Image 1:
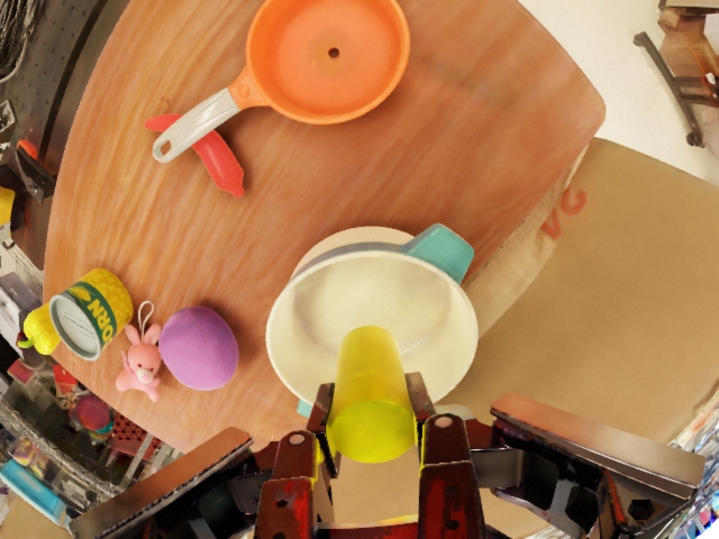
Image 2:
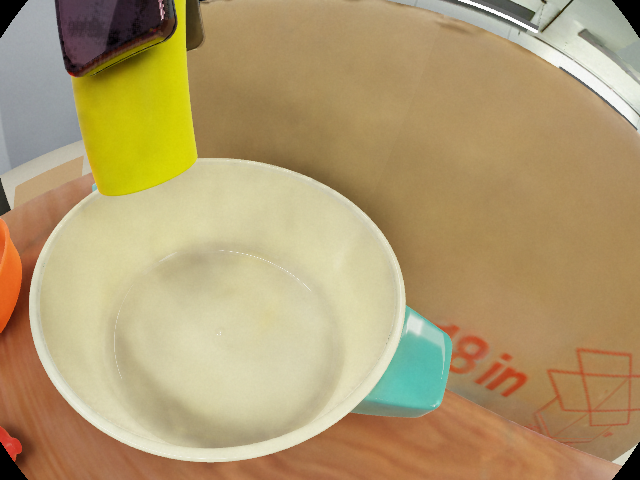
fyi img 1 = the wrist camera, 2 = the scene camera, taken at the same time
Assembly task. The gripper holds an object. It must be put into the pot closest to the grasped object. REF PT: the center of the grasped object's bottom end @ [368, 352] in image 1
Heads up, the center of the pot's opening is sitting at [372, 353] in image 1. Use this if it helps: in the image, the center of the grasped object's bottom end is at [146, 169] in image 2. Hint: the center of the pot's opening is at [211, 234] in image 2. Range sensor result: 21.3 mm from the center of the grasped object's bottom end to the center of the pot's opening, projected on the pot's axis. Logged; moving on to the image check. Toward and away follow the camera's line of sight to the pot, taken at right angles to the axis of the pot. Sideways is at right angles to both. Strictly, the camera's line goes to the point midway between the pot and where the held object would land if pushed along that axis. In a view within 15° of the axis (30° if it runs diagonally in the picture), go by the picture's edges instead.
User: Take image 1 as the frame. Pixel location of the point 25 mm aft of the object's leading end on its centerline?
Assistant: [370, 381]
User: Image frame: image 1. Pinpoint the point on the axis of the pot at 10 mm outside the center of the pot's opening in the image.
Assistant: [373, 365]
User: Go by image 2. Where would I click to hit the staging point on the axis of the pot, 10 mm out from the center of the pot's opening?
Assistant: [211, 207]
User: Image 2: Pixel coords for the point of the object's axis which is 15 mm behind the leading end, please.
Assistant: [135, 116]
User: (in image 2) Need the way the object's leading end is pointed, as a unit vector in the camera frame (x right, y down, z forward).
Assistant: [-0.04, 0.79, 0.62]
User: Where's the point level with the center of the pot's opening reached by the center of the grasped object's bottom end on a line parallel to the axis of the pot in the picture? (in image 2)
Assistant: [156, 232]
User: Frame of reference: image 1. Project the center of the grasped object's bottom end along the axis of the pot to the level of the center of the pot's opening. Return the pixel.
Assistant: [368, 327]
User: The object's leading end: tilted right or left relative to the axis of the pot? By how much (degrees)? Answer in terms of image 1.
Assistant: 1 degree left
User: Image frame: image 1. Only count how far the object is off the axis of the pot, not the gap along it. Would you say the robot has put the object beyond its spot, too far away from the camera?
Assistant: No
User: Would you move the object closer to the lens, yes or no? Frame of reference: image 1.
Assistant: No
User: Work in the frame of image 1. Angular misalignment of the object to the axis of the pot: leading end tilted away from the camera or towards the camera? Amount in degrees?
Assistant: 11 degrees away
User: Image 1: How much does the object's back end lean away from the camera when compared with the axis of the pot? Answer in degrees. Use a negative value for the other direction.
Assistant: -11
